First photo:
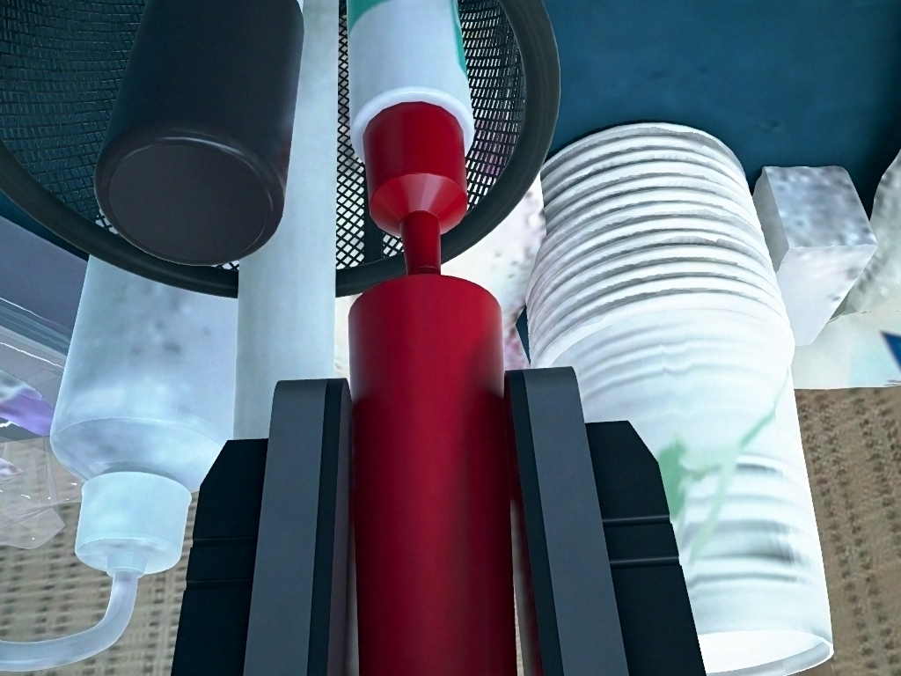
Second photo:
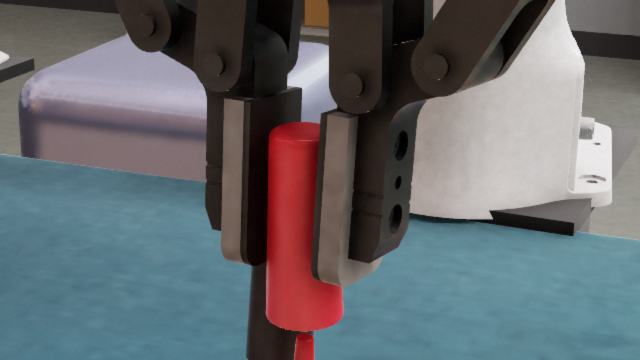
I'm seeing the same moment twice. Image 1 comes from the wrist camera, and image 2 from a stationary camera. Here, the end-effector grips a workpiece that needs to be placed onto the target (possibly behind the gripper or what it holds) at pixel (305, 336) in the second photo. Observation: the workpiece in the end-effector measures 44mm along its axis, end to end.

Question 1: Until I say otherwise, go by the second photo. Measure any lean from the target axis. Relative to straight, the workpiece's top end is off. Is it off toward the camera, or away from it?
toward
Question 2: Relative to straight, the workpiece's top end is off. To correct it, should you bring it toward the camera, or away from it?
away
